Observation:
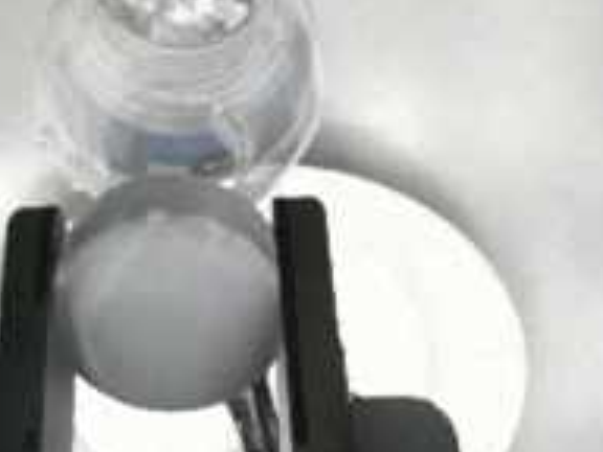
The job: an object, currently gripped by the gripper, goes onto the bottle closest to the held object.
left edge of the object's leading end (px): (59, 266)
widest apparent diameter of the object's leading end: 225 px
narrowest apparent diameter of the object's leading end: 192 px
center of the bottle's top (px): (175, 179)
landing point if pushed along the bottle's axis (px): (175, 171)
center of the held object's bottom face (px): (171, 271)
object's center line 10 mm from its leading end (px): (169, 313)
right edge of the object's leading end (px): (284, 275)
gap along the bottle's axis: 32 mm
